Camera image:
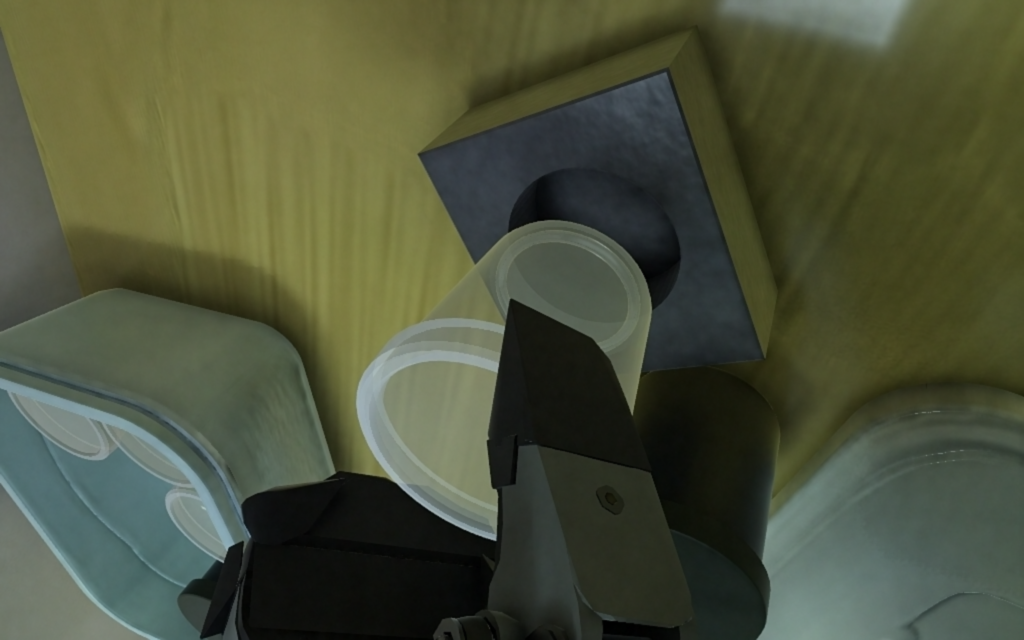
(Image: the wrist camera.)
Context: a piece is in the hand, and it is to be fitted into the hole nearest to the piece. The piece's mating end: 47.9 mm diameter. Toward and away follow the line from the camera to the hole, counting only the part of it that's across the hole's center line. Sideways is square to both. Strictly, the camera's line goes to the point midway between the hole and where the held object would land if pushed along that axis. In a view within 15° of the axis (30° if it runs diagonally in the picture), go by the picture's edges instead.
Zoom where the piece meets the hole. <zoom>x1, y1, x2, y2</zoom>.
<zoom>400, 0, 890, 490</zoom>
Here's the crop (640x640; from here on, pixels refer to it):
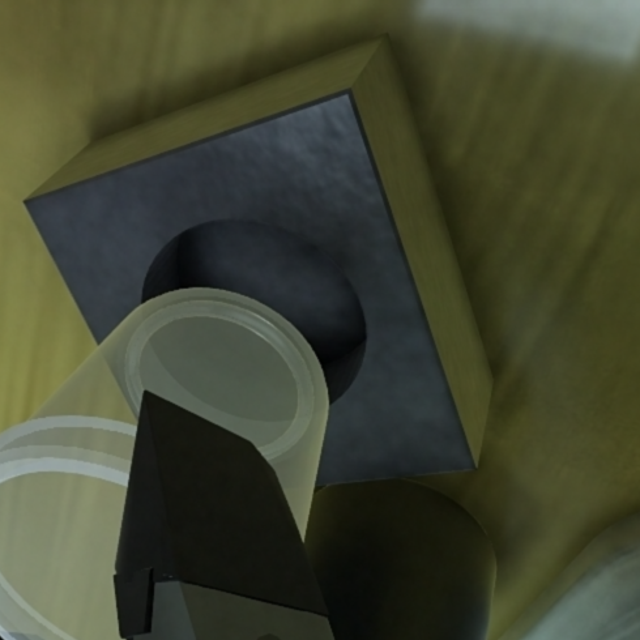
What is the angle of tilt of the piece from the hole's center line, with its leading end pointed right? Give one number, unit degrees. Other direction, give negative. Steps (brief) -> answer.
Leading end at (219, 381)
50 mm back along its center line: (125, 561)
If it were straight, that would be at (117, 556)
The difference has a component of 8.8 px right
At about 6.35 px/mm, that's 8.8 / 6.35 = 1.4 mm
Its tail end leans asin(1.4 / 50) = 2° that way, so its leading end points left
Answer: -2
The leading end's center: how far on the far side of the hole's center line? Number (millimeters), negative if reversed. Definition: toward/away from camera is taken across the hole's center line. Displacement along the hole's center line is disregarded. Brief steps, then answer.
Leading end at (219, 381), hole at (249, 326)
Gap along the axis ≈ 17.6 mm
Pushed straight in, it lands at (246, 335)
Its miss has a component of 8.8 px farther from the camera
Scale that way ≈ 3.89 px/mm
Offset = 8.8 / 3.89 = 2.3 mm
Answer: +2.3
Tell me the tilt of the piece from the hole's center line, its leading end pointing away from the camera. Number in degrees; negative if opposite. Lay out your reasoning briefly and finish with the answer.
If it were straight, the piece would be seen about 40° from end-on
It's seen about 40° from end-on
Its tail end leans 40 - 40 = 0°
Answer: 0
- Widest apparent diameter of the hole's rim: 234 px
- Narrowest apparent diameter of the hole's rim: 192 px
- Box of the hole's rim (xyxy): [142, 218, 366, 421]
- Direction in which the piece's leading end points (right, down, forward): [0.35, -0.60, 0.72]
